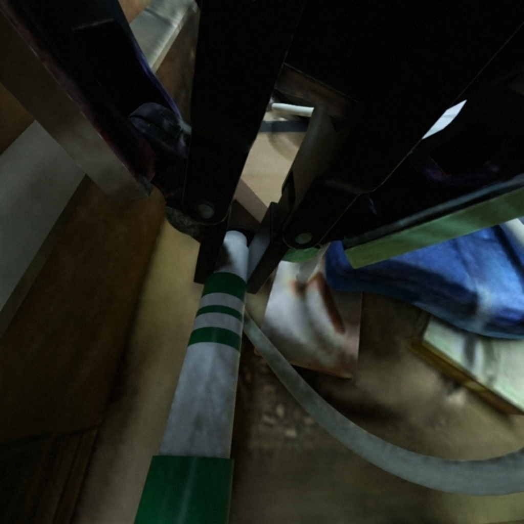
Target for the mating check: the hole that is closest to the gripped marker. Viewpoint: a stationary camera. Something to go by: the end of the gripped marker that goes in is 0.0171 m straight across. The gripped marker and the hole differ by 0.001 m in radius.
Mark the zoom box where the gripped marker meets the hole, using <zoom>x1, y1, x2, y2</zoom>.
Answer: <zoom>150, 200, 340, 390</zoom>
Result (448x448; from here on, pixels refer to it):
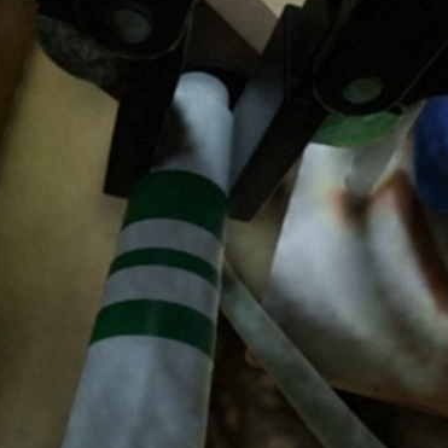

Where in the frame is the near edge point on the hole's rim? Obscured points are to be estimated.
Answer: (215, 66)

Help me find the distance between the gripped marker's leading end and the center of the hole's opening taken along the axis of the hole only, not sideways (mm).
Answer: 2 mm

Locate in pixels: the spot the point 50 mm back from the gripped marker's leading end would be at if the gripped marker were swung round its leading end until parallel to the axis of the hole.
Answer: (165, 314)

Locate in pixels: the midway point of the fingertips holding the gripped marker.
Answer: (184, 164)

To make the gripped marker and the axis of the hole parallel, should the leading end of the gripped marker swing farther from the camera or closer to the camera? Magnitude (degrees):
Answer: farther, 0.4 degrees

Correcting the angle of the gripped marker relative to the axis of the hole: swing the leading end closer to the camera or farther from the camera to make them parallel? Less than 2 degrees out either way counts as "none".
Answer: none

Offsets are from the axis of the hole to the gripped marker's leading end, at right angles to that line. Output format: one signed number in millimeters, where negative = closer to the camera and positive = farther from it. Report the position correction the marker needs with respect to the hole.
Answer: 2

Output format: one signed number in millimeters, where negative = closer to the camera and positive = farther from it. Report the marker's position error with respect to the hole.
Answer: -2

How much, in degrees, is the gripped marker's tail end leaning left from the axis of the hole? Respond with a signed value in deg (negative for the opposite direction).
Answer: 1.2

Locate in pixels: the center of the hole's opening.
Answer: (210, 100)

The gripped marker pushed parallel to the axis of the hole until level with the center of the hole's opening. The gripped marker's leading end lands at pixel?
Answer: (199, 90)

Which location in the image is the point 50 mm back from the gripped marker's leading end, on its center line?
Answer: (158, 314)

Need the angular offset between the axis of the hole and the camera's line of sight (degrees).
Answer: 40.8 degrees

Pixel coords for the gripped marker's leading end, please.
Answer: (198, 96)

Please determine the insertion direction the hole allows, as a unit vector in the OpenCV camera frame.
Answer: [0.01, -0.71, 0.70]

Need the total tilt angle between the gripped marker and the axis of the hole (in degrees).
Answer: 1.2 degrees
